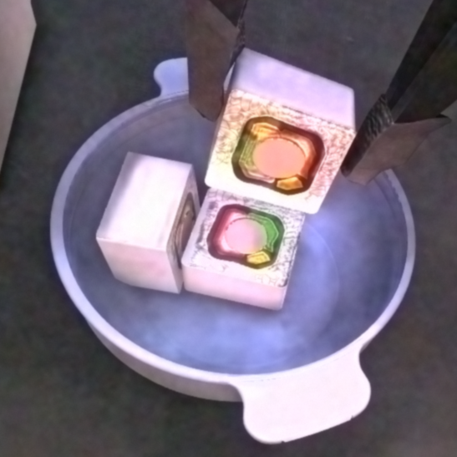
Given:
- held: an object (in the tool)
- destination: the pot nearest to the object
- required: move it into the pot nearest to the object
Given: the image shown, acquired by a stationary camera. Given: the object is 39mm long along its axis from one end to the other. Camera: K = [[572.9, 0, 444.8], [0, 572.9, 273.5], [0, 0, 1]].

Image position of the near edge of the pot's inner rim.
(234, 374)
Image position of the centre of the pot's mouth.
(253, 217)
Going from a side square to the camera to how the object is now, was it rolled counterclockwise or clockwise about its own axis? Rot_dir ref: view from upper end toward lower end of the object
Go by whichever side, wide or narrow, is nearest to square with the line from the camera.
counterclockwise
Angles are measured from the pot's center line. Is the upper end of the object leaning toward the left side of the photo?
No
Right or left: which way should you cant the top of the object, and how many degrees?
Left, 10 degrees
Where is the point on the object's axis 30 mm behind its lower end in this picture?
(290, 111)
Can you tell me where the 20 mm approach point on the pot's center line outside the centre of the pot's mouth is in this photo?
(257, 184)
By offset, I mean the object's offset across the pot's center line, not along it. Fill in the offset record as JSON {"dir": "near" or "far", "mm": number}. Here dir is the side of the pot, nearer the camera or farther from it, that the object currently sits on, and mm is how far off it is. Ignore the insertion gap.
{"dir": "far", "mm": 9.6}
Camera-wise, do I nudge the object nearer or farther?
nearer
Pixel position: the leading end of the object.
(264, 178)
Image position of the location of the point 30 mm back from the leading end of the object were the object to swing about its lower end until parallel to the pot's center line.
(272, 119)
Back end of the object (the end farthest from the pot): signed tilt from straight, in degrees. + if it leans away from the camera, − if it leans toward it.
11°
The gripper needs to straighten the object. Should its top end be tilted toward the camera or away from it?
toward
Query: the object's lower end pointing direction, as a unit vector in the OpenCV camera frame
[-0.48, 0.59, 0.65]
